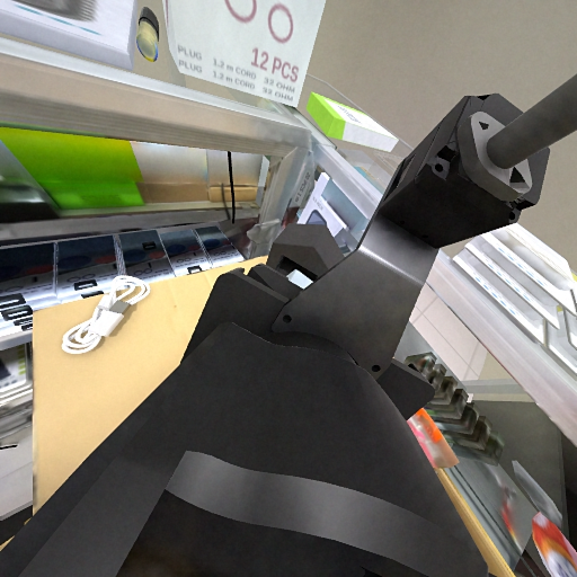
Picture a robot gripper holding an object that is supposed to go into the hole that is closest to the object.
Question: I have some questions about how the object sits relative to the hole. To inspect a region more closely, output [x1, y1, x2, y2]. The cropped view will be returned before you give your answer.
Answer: [270, 200, 400, 330]
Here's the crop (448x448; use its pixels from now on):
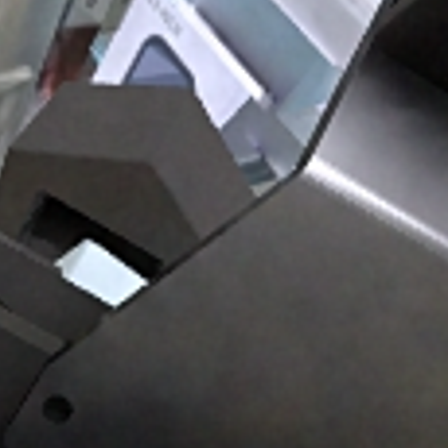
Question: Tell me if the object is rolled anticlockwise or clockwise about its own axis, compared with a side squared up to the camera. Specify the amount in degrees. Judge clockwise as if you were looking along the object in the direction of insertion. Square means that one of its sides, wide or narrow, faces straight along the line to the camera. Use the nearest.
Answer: Clockwise, 21°
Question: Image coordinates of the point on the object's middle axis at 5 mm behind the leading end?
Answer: (121, 298)
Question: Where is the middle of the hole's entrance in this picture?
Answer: (91, 255)
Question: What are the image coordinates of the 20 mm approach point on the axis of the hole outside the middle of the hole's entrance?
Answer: (68, 296)
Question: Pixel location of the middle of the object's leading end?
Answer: (126, 287)
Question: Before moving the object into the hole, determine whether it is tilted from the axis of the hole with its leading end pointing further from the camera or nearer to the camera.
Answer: Nearer
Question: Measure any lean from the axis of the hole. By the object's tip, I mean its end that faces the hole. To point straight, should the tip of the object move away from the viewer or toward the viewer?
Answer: away
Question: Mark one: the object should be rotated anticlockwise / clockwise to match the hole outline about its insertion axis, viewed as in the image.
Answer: anticlockwise
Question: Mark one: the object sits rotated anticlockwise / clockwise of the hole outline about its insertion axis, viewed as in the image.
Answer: clockwise
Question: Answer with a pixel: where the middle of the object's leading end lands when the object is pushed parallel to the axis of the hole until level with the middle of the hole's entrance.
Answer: (131, 277)
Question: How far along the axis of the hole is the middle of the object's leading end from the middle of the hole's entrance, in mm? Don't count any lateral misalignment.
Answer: 5 mm
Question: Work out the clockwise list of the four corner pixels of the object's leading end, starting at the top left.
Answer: (57, 259), (90, 235), (198, 316), (157, 331)
